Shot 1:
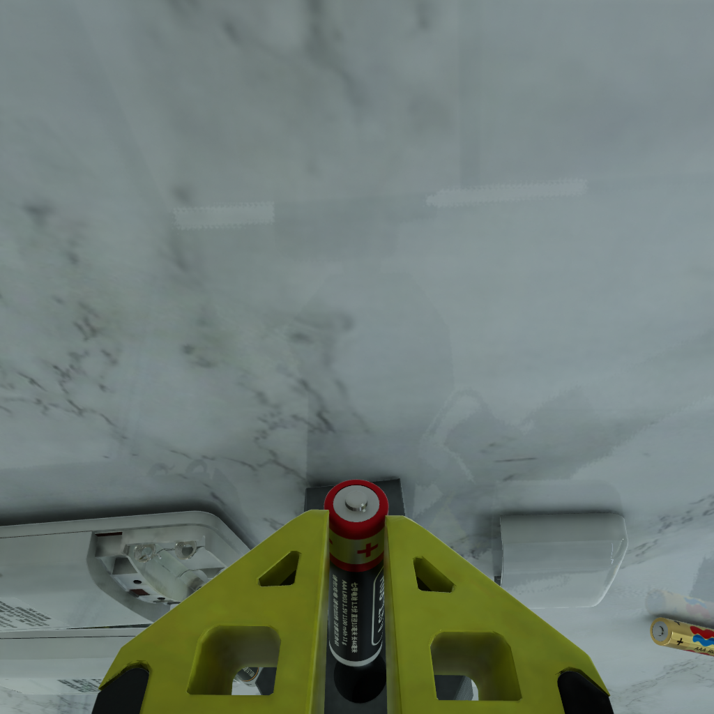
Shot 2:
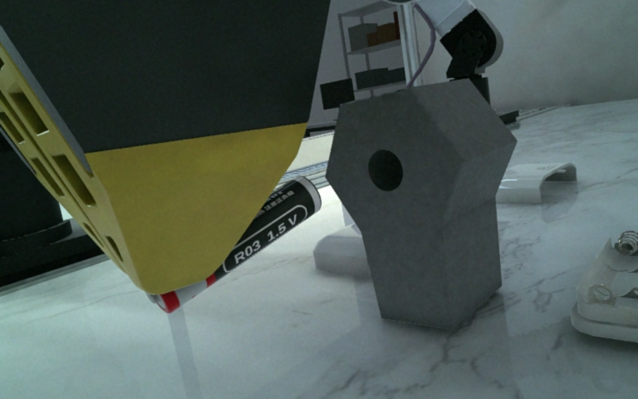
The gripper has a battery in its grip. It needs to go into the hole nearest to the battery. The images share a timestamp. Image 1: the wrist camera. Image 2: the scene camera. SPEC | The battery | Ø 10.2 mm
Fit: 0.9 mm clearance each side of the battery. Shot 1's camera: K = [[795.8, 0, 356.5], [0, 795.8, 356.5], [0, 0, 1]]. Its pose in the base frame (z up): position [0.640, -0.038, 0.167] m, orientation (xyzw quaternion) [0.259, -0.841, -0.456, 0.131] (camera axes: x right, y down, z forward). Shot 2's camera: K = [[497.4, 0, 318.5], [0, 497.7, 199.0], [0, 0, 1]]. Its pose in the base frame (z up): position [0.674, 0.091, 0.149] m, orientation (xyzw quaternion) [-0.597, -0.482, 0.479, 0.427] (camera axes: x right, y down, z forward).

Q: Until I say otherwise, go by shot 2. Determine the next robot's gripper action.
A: Tilt the battery's rear end 13° up in the image and 12° towards the camera, pivoting on its leading end. Move the battery 0.09 cm down in the image and 0.30 cm towards the camera. Then guide it straight in.
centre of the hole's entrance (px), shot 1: [360, 674]
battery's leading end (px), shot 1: [355, 643]
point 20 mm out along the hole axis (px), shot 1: [346, 652]
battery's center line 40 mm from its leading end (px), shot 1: [356, 516]
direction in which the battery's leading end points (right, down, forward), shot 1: [0.00, 0.75, 0.66]
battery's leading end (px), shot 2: [308, 192]
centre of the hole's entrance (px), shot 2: [385, 170]
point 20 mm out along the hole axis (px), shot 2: [339, 186]
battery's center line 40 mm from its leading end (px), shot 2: [169, 284]
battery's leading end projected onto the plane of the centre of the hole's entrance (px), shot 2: [376, 170]
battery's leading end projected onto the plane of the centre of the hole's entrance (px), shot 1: [374, 674]
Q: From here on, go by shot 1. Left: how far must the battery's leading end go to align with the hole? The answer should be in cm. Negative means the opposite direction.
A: 0.31
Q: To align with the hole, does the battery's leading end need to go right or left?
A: left
